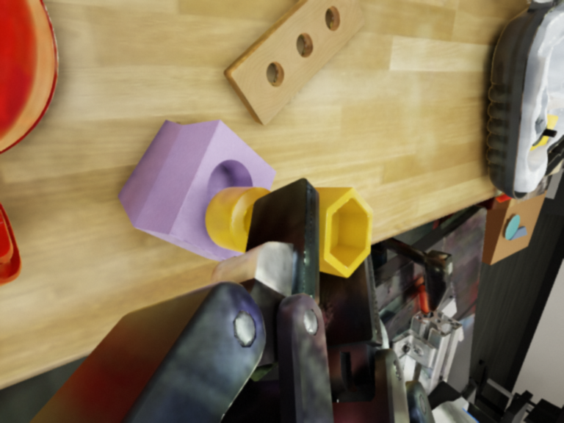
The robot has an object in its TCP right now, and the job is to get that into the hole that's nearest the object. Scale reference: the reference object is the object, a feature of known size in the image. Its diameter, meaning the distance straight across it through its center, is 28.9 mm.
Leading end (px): (232, 217)
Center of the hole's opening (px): (231, 191)
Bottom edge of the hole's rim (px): (229, 222)
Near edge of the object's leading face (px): (204, 216)
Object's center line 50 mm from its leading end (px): (312, 228)
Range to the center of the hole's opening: 15.6 cm
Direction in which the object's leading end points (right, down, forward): [-0.68, -0.06, 0.73]
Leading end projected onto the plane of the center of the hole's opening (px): (223, 216)
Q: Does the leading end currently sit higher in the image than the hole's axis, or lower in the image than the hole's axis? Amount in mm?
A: Lower, 12.7 mm
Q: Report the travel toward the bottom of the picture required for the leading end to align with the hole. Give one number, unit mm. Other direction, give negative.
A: -12.7
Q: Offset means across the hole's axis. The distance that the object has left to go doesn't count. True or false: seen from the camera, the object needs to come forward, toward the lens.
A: False
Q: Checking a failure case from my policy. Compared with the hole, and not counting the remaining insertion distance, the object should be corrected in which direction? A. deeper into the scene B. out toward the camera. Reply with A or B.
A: A
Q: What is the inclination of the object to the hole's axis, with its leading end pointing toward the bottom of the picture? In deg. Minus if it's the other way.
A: 0
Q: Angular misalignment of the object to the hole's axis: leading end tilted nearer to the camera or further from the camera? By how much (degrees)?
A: Further, 9°
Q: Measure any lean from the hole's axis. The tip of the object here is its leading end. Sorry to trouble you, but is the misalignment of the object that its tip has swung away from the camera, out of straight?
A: Yes
